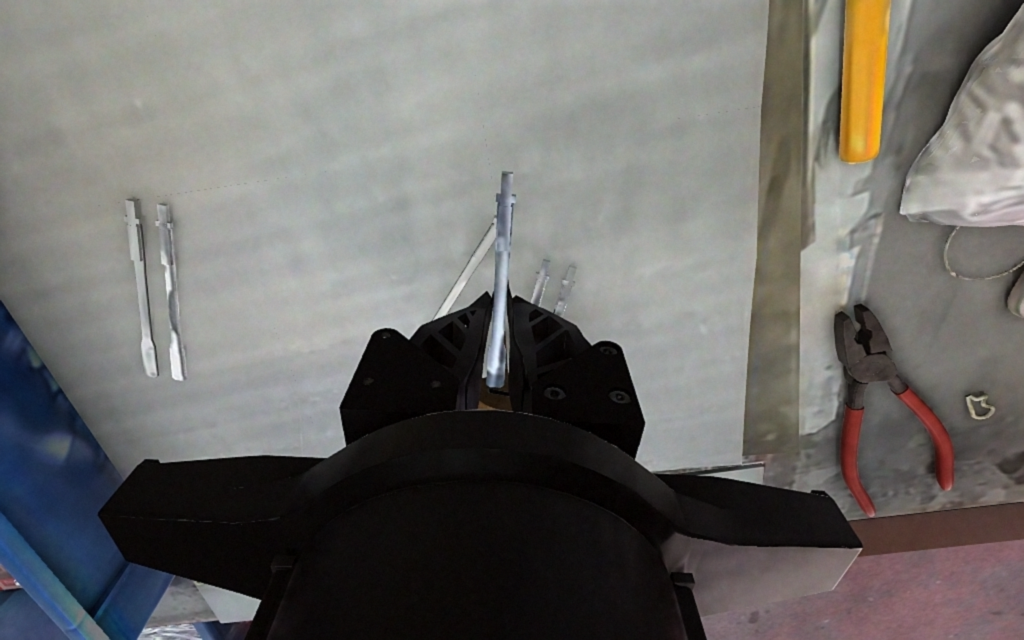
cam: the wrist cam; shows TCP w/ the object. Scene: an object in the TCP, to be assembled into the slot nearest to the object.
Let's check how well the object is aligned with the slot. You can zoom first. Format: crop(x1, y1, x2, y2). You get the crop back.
crop(440, 320, 540, 420)
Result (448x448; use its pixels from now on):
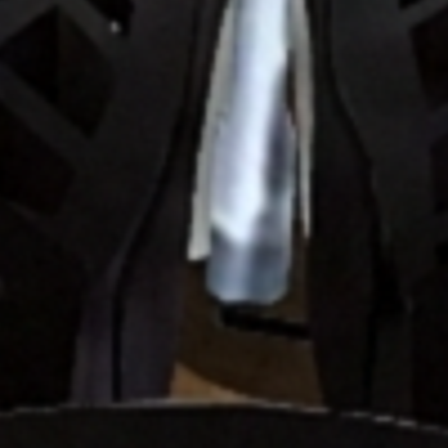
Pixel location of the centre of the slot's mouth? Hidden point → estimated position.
(268, 326)
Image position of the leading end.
(246, 300)
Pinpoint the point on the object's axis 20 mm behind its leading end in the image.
(256, 132)
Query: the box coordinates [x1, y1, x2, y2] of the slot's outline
[221, 309, 316, 341]
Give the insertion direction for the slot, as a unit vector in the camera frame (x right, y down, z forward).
[-0.22, 0.87, 0.44]
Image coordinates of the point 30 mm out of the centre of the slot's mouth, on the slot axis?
(336, 64)
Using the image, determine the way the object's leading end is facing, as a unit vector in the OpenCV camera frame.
[-0.06, 0.85, 0.53]
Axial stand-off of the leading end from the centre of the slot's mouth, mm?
3 mm
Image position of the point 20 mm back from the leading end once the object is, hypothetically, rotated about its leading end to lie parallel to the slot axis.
(290, 126)
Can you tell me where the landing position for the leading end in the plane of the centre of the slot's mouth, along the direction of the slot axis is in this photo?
(240, 322)
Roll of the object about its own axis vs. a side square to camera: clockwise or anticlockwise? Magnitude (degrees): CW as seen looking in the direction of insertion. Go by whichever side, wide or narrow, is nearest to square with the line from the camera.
Anticlockwise, 0.6°
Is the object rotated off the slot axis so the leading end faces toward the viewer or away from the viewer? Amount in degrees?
Away, 6.2°
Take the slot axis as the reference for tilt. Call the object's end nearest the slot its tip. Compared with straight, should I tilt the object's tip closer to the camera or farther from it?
Closer to the camera.
